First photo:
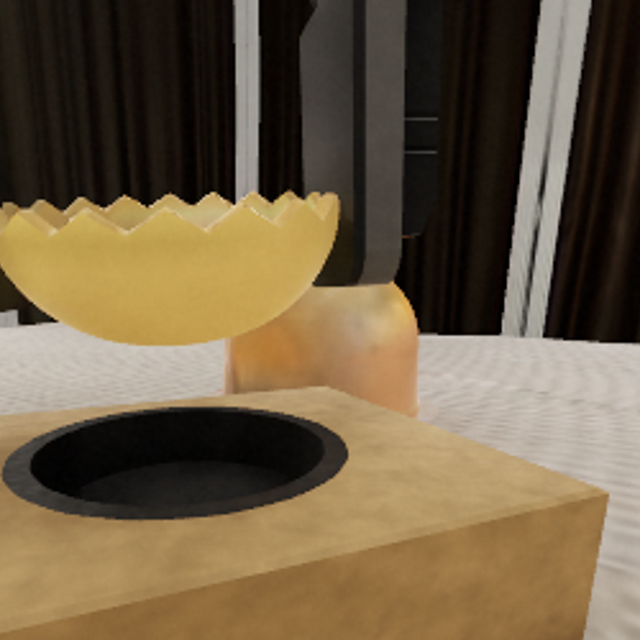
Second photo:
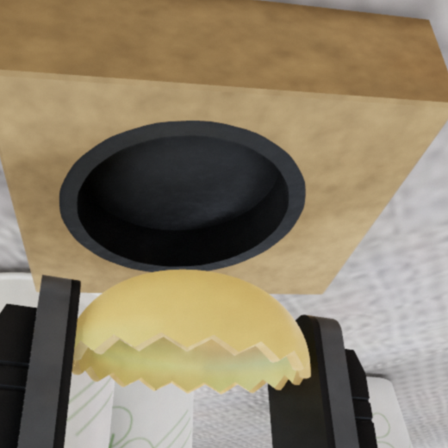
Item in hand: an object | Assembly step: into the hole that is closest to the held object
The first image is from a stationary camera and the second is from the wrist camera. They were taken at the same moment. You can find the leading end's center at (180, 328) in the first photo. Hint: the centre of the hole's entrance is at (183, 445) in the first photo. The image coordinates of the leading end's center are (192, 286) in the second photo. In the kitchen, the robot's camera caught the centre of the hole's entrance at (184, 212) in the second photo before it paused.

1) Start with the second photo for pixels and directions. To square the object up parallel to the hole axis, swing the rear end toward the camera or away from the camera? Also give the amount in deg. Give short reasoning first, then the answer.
Leading end at (192, 286)
10 mm back along its center line: (189, 333)
If it were straight, that would be at (195, 330)
The difference has a component of 3.3 px away from the camera
At about 2.06 px/mm, that's 3.3 / 2.06 = 1.6 mm
Its rear end leans asin(1.6 / 10) = 9° that way, so its leading end points toward the camera
Answer: toward, 9°
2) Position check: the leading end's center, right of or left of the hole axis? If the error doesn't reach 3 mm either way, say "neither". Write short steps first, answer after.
Leading end at (192, 286), hole at (184, 212)
Gap along the axis ≈ 18.8 mm
Pushed straight in, it lands at (187, 211)
Its miss has a component of 3.0 px right
Scale that way ≈ 4.57 px/mm
Offset = 3.0 / 4.57 = 0.7 mm
Answer: neither
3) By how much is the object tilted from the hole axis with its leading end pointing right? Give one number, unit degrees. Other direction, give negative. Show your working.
Leading end at (192, 286)
10 mm back along its center line: (189, 333)
If it were straight, that would be at (195, 330)
The difference has a component of 6.0 px left
At about 5.07 px/mm, that's 6.0 / 5.07 = 1.2 mm
Its rear end leans asin(1.2 / 10) = 7° that way, so its leading end points right
Answer: 7
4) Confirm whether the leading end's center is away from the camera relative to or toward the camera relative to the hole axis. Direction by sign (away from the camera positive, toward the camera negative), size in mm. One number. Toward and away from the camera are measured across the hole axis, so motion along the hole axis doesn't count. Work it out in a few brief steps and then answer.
The second photo: leading end at (192, 286), hole at (184, 212)
The first photo: leading end at (180, 328), hole at (183, 445)
Let g be the gap along the axis, d the offset away from the second photo's camera, and s the offset to the right in the second photo
s ≈ 0.7 mm
In the second photo it looks 14.8 mm out along the axis: 0.8 g + 0.59 d = 14.8
In the first photo it looks 18.0 mm out along the axis: 0.95 g - 0.29 d + 0.11 s = 18.0
Solving: g = 18.8 mm, d = -0.4 mm
Answer: -0.4
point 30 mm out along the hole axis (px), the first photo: (174, 252)
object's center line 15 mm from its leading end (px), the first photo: (170, 225)
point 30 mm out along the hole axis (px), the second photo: (192, 337)
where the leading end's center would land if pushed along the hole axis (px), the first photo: (185, 443)
